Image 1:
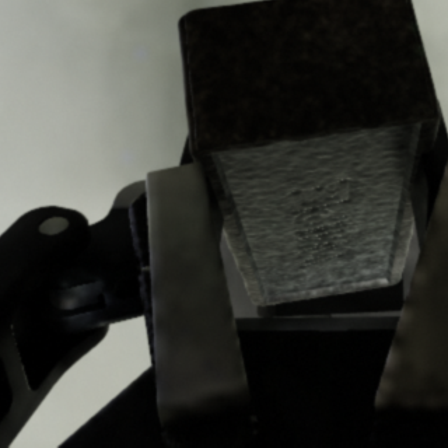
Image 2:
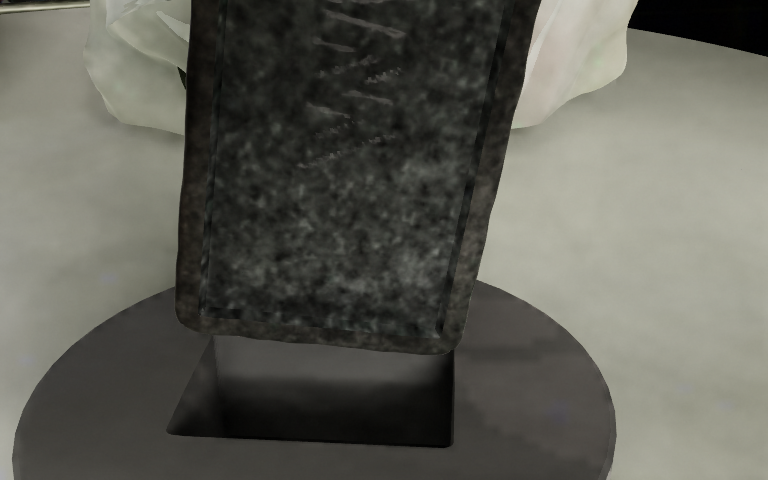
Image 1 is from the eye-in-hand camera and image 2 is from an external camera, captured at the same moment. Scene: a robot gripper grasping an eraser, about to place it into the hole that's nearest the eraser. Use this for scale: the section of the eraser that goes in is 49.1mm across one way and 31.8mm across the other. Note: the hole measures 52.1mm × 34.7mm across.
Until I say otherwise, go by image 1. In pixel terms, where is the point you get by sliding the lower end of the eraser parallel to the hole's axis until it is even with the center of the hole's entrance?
(329, 265)

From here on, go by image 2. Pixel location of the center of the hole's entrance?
(320, 384)

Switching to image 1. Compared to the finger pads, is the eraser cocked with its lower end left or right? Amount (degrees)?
0°

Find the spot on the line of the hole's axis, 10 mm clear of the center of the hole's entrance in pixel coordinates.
(323, 257)

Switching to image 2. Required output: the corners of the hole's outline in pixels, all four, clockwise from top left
(213, 331), (454, 341), (454, 448), (162, 435)

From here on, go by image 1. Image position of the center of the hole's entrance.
(328, 265)

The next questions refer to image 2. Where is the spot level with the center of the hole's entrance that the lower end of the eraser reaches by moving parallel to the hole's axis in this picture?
(323, 384)

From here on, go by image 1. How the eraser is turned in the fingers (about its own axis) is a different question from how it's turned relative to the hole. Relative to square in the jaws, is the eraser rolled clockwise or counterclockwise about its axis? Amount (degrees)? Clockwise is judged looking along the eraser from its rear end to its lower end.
Counterclockwise, 8°

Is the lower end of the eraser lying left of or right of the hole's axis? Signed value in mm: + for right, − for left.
0

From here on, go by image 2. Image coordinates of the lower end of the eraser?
(319, 302)

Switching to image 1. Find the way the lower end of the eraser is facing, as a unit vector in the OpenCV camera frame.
[0.04, 0.45, 0.89]

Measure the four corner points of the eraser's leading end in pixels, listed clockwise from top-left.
(247, 216), (378, 196), (396, 286), (258, 307)

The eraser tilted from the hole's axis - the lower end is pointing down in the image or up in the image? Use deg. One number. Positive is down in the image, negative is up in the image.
1

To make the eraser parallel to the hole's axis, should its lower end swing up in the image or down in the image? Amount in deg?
Up, 1°

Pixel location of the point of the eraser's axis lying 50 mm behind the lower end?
(315, 197)

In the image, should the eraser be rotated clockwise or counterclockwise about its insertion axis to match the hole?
clockwise

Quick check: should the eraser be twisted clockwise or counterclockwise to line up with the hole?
clockwise

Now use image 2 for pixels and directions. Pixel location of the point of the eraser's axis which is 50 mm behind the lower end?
(356, 32)

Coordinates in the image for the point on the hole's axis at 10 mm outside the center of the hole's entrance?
(318, 340)

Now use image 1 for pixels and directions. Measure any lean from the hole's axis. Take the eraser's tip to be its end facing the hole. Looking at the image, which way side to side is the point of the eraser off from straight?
Left

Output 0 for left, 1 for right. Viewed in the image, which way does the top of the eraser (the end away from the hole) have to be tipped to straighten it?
0

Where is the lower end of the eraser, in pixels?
(320, 250)

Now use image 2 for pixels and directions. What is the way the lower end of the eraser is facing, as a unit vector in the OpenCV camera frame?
[-0.15, 0.89, 0.43]

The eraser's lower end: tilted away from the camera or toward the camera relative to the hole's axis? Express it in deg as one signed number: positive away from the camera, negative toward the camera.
1

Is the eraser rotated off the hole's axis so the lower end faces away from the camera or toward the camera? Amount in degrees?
Away, 1°
